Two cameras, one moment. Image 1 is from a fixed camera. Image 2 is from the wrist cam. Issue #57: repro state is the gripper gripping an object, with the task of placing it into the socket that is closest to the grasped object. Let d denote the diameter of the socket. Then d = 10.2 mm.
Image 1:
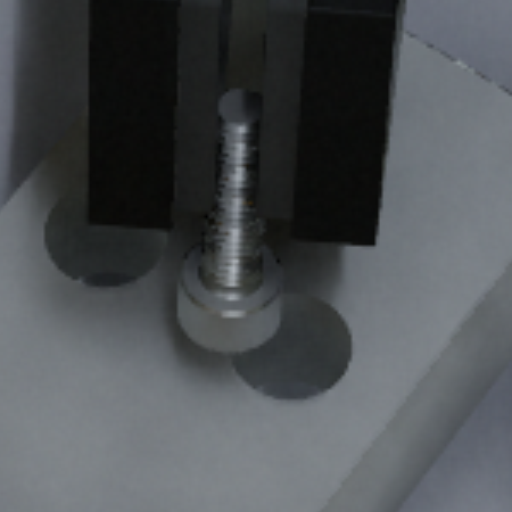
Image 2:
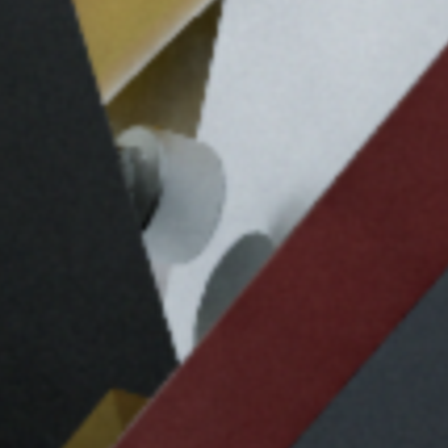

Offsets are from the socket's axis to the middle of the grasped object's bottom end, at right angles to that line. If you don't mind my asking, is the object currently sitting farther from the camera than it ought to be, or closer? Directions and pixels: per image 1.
closer
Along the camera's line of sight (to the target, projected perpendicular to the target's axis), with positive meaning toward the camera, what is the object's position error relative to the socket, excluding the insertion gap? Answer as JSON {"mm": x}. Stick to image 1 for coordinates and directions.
{"mm": 1.1}
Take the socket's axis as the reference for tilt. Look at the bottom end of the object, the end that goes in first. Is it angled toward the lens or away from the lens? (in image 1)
toward
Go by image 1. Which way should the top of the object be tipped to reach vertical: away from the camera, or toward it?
toward
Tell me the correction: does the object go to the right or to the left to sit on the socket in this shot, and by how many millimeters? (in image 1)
To the right, 5.1 millimeters
